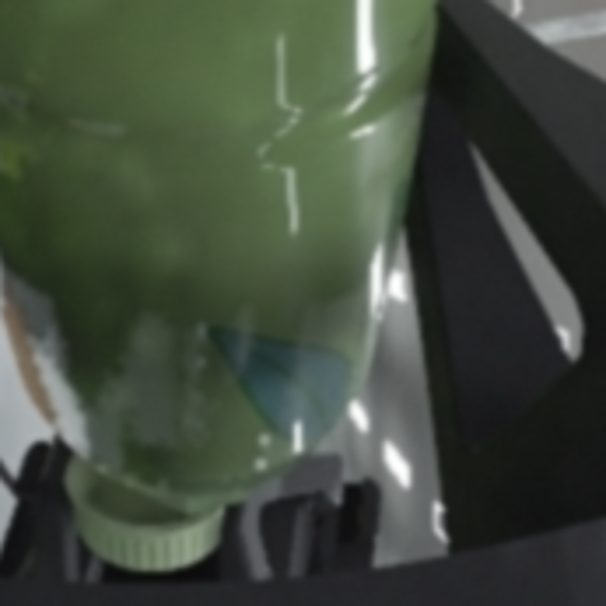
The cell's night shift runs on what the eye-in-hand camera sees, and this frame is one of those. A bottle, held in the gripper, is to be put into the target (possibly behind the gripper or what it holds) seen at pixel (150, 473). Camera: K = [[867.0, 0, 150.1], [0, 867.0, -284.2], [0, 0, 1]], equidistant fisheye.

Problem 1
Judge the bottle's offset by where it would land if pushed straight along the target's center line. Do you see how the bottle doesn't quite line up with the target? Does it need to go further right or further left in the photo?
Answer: It needs to go further left.

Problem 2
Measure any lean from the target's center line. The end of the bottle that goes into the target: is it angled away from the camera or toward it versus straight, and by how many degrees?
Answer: Away from the camera, 14.9°

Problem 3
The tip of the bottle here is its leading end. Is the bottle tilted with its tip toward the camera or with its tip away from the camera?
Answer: It's tilted 14.9° with its tip away from the camera.
